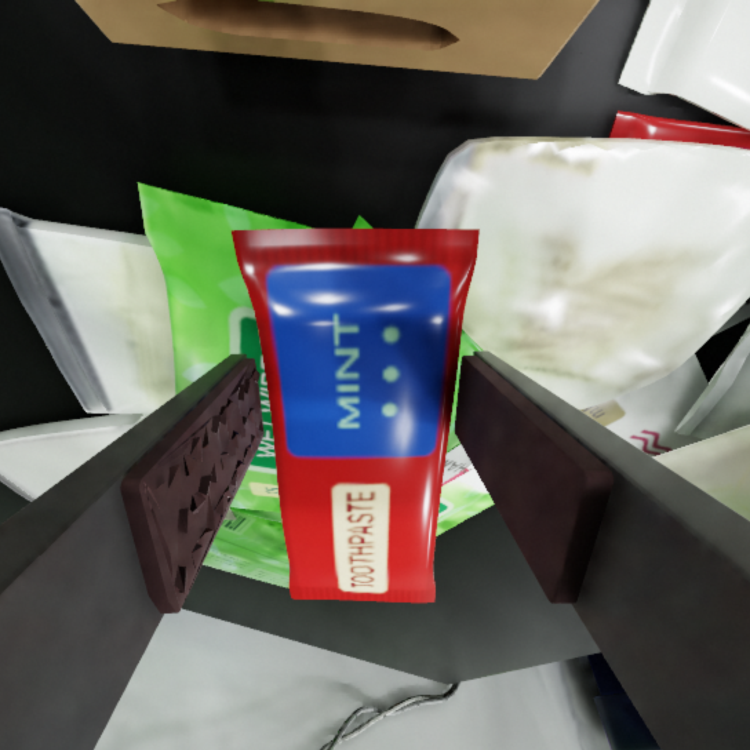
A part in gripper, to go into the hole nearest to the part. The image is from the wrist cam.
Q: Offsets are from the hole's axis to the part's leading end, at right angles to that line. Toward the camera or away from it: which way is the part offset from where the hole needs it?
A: Toward
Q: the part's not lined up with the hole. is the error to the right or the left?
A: to the right
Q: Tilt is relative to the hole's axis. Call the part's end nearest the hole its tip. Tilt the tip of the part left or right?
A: Right
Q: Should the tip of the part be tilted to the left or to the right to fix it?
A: The tip should be tilted to the right.
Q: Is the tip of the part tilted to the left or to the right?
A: The tip is tilted to the left.
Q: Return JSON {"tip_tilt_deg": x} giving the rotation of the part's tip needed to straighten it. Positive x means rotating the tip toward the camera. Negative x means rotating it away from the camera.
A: {"tip_tilt_deg": -11}
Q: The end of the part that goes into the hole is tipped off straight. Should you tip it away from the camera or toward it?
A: away
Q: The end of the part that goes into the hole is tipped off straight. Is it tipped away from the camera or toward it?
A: toward
